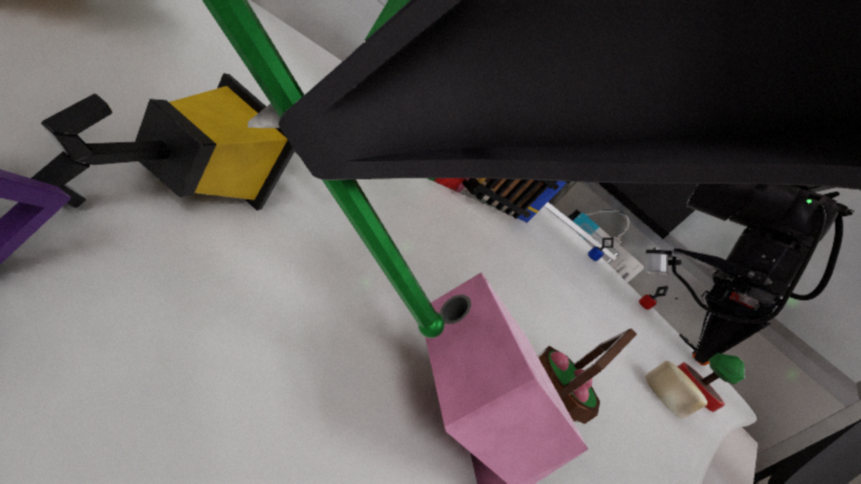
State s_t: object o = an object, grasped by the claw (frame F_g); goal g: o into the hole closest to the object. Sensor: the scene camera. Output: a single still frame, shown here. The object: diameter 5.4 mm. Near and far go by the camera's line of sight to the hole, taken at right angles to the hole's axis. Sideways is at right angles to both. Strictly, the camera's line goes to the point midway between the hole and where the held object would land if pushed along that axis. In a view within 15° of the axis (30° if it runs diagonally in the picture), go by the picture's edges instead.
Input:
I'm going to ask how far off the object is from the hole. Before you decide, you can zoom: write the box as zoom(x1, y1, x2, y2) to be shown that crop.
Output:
zoom(310, 200, 540, 430)
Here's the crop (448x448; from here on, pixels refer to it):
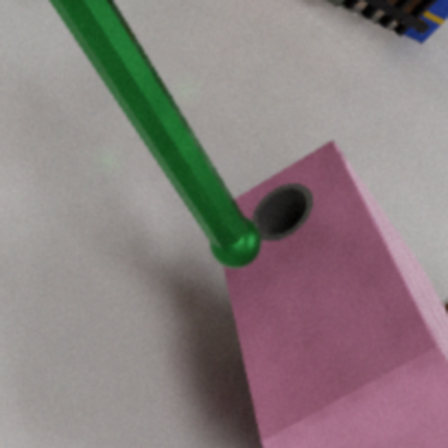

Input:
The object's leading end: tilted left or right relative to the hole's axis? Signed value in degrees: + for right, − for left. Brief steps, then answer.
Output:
Leading end at (245, 257)
30 mm back along its center line: (103, 34)
If it were straight, that would be at (61, 56)
The difference has a component of 46.4 px right
At about 12.16 px/mm, that's 46.4 / 12.16 = 3.8 mm
Its tail end leans asin(3.8 / 30) = 7° that way, so its leading end points left
So: -7

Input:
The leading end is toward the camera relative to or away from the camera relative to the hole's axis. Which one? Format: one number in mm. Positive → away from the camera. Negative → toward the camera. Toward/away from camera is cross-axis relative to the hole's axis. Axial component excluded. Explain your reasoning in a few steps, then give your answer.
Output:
Leading end at (245, 257), hole at (281, 211)
Gap along the axis ≈ 3.0 mm
Pushed straight in, it lands at (259, 273)
Its miss has a component of 31.0 px toward the camera
Scale that way ≈ 6.2 px/mm
Offset = 31.0 / 6.2 = 5.0 mm
So: -5.0

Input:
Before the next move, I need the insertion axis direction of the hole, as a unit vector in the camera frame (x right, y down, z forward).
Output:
[0.52, 0.69, 0.51]

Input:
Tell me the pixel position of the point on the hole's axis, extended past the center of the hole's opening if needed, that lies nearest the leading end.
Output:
(268, 195)
